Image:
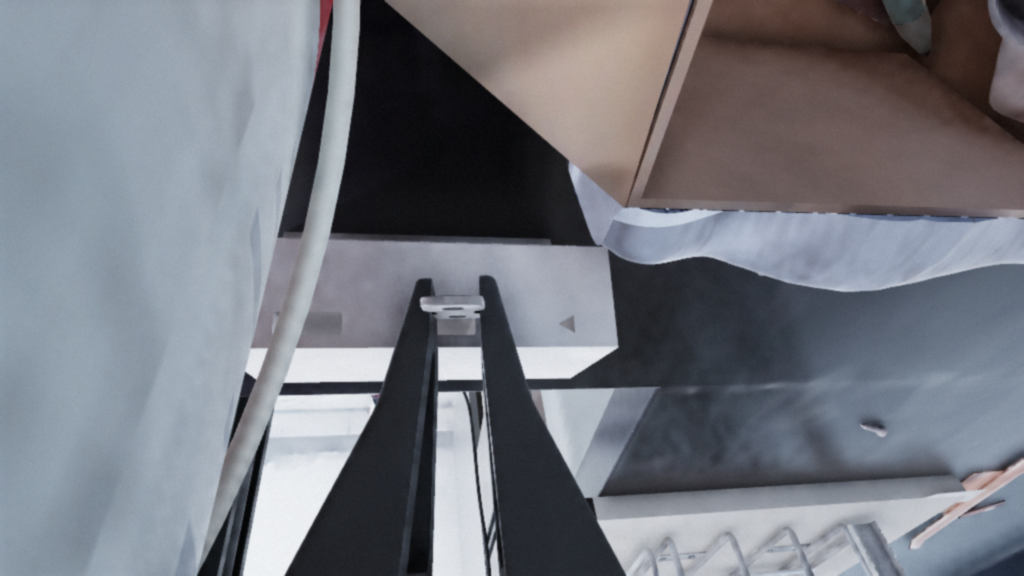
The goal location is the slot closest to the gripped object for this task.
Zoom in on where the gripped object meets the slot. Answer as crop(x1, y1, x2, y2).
crop(380, 190, 540, 350)
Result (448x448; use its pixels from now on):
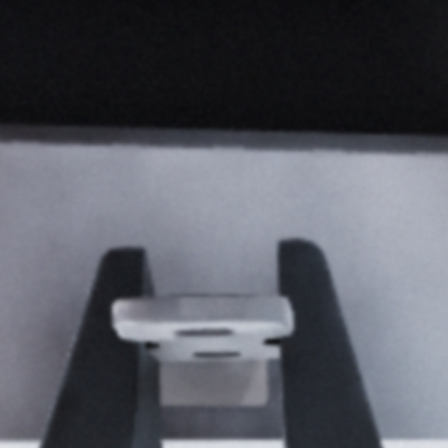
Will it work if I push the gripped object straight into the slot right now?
No. Swing the gripped object's tail end 3.5° right and 13.6° farther from the camera, pivoting on its leading end. Shift the gripped object 2.9 mm left and 1.7 mm closer to the camera. Then guide it straight in.
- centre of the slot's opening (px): [178, 374]
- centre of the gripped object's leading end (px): [219, 350]
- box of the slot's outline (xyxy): [88, 343, 267, 405]
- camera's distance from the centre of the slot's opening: 14.4 cm
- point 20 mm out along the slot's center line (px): [195, 306]
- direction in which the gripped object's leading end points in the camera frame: [-0.06, 0.11, 0.99]
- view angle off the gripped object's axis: 4.3°
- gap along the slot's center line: 4.7 mm
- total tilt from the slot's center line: 14.1°
